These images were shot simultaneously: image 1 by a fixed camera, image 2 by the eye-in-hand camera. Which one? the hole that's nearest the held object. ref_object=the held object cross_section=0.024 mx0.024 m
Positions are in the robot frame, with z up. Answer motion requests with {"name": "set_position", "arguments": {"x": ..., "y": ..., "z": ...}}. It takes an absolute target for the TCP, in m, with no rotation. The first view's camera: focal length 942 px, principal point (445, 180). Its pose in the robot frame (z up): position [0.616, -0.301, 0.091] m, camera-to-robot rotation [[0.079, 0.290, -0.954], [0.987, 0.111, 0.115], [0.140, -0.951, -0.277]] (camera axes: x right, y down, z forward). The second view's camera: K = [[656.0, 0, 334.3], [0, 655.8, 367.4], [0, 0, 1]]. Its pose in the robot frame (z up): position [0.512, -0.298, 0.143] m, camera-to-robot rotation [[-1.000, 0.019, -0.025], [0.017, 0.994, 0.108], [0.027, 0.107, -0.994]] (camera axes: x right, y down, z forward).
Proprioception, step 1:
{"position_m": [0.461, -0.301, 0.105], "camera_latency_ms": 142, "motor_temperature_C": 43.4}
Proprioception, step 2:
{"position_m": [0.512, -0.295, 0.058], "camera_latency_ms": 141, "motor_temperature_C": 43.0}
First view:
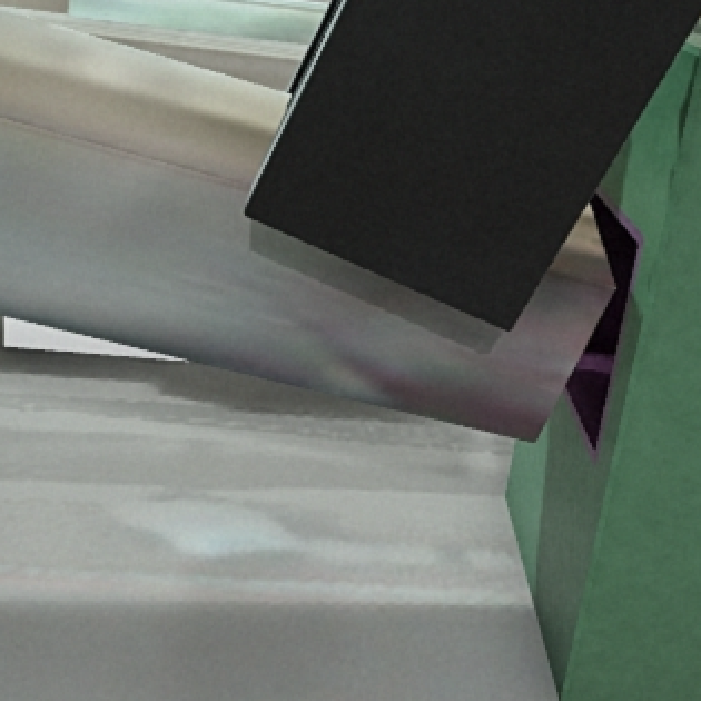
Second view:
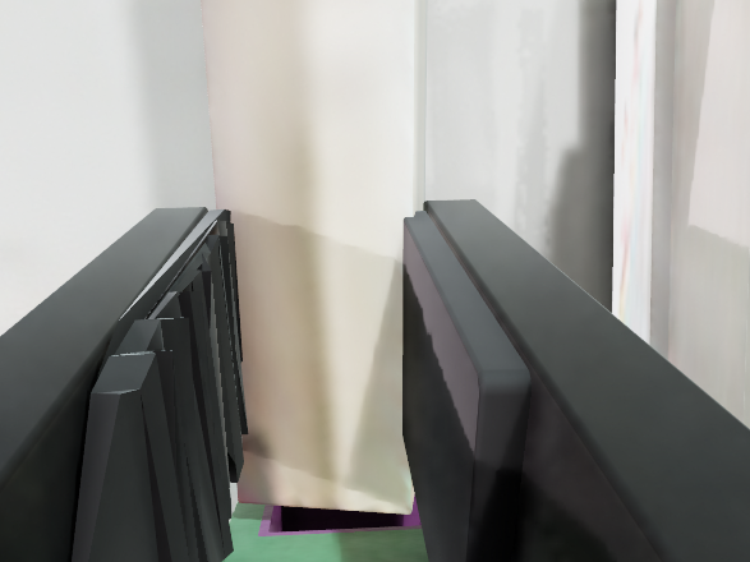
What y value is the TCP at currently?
-0.295

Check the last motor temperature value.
43.0 C

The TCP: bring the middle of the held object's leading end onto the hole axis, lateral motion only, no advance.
{"name": "set_position", "arguments": {"x": 0.509, "y": -0.295, "z": 0.057}}

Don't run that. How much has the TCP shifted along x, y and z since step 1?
[0.051, 0.006, -0.047]
